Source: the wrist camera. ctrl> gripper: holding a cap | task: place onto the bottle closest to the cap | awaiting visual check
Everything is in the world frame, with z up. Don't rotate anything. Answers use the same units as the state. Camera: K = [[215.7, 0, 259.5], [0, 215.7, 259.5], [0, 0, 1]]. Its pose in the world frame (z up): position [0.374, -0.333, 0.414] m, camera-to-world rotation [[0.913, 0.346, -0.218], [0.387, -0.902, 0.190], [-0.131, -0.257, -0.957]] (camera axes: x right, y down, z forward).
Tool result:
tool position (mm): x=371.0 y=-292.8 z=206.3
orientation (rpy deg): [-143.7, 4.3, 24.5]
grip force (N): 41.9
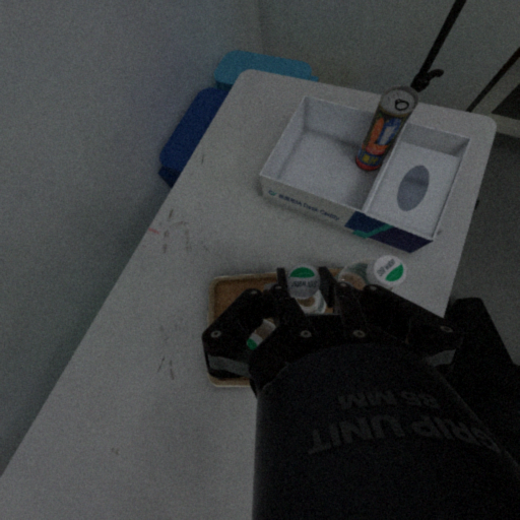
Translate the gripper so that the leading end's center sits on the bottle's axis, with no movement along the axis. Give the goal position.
x=380.8 y=-301.8 z=206.3
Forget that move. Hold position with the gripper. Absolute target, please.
x=371.0 y=-292.8 z=206.3
